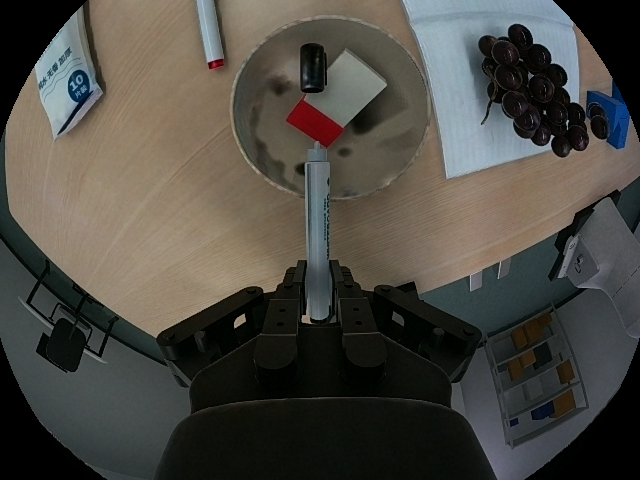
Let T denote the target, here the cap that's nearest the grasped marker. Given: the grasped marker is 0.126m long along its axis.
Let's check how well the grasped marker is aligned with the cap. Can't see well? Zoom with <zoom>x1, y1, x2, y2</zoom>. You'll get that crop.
<zoom>230, 70, 390, 230</zoom>
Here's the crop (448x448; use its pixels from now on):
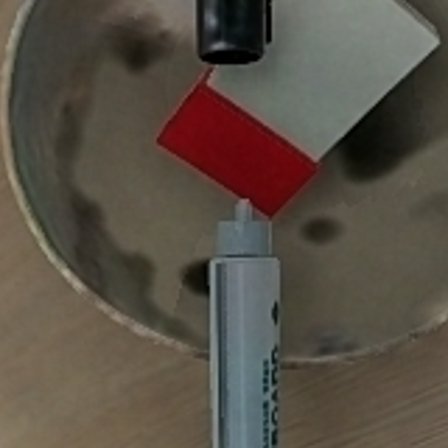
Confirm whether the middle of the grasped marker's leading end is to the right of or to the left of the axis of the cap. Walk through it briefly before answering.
Leading end at (243, 199), cap at (231, 57)
Gap along the axis ≈ 32.6 mm
Pushed straight in, it lands at (241, 55)
Its miss has a component of 10.6 px right
Scale that way ≈ 4.67 px/mm
Offset = 10.6 / 4.67 = 2.3 mm
Answer: right
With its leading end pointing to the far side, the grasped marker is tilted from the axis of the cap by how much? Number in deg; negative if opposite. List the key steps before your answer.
If it were straight, the grasped marker would be seen about 87° from end-on
It's seen about 83° from end-on
Its tail end leans 87 - 83 = 4° to the near side, so its leading end points to the far side
Answer: +4
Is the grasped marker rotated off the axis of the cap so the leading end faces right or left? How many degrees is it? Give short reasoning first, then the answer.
Leading end at (243, 199)
50 mm back along its center line: (245, 424)
If it were straight, that would be at (247, 420)
The difference has a component of 1.7 px left
At about 4.4 px/mm, that's 1.7 / 4.4 = 0.4 mm
Its tail end leans asin(0.4 / 50) = 0° that way
Answer: 0°
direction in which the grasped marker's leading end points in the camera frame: [-0.01, -0.95, -0.30]
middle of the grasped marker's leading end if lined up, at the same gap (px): (233, 199)
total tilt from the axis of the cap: 4°
